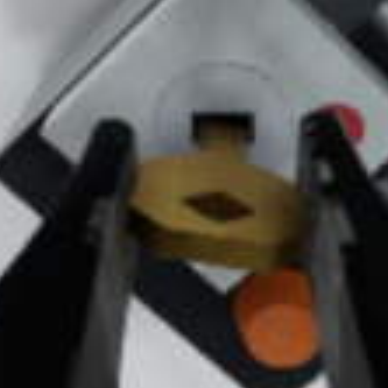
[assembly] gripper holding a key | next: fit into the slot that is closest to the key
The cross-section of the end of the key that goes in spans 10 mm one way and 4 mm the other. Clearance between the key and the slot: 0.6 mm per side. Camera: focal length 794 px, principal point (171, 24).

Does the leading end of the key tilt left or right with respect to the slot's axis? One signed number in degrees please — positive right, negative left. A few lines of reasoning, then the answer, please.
Leading end at (222, 129)
50 mm back along its center line: (214, 238)
If it were straight, that would be at (216, 270)
The difference has a component of 3.0 px left
At about 6.53 px/mm, that's 3.0 / 6.53 = 0.5 mm
Its tail end leans asin(0.5 / 50) = 1° that way, so its leading end points right
Final answer: 1

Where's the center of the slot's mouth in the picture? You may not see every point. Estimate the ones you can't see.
(222, 128)

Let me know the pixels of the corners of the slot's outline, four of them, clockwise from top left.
(194, 115), (250, 115), (251, 141), (194, 141)

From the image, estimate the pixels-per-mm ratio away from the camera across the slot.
4.2

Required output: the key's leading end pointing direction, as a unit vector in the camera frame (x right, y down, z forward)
[0.09, -0.21, 0.97]

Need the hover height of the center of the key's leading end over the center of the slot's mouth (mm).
0.4

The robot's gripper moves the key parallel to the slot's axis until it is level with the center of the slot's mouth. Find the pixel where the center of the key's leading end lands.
(222, 128)
